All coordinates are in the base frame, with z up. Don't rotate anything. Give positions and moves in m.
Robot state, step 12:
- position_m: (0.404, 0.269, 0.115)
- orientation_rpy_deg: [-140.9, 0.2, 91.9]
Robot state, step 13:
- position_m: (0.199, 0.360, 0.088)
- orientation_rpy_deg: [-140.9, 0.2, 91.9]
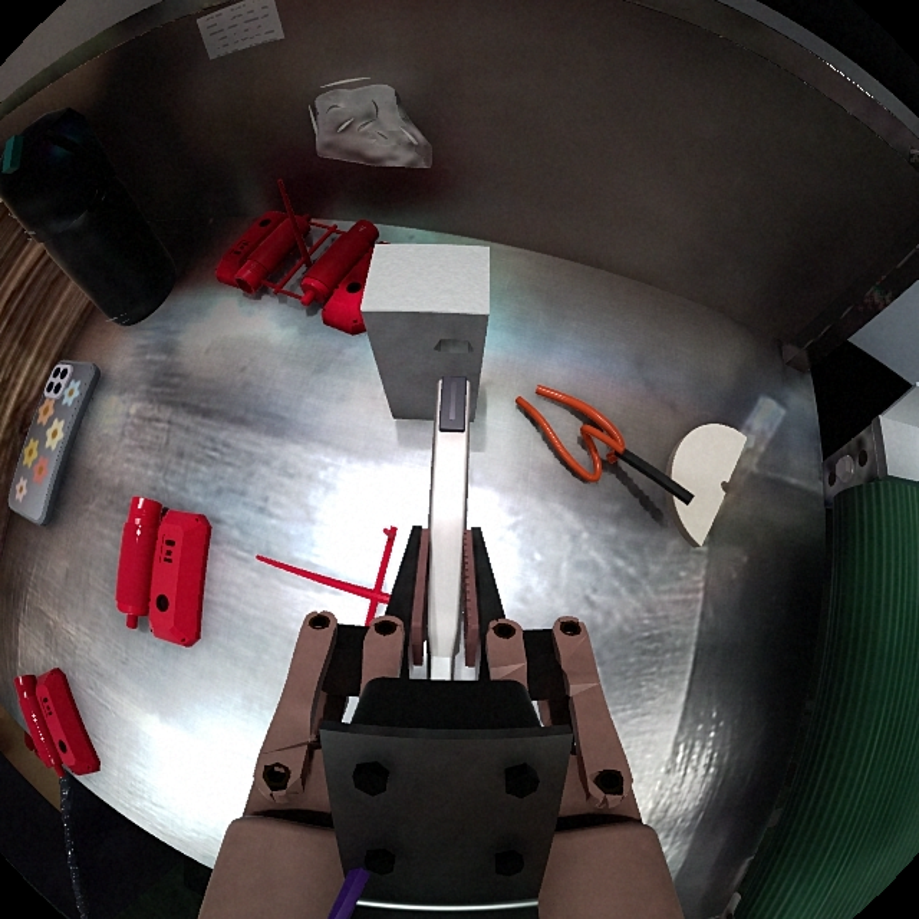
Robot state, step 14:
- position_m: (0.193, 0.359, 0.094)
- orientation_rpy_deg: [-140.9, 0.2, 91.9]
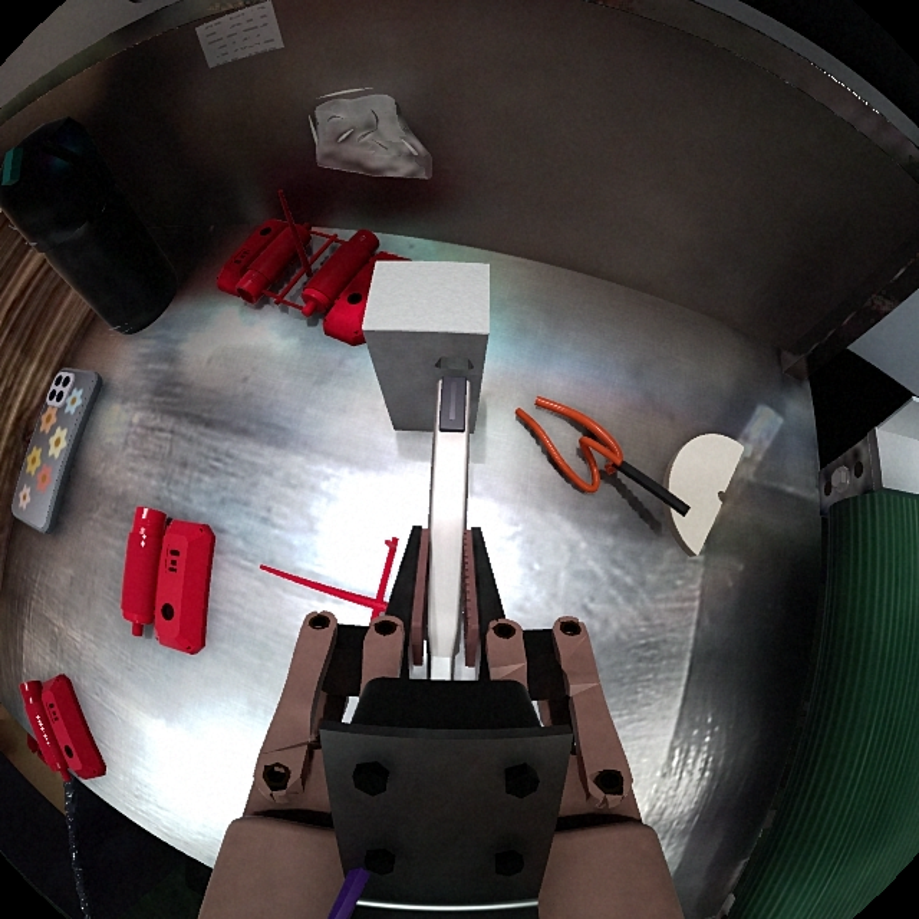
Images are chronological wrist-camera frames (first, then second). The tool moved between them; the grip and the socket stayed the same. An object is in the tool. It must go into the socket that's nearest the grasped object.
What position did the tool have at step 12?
(0.404, 0.269, 0.115)
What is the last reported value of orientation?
[-140.9, 0.2, 91.9]
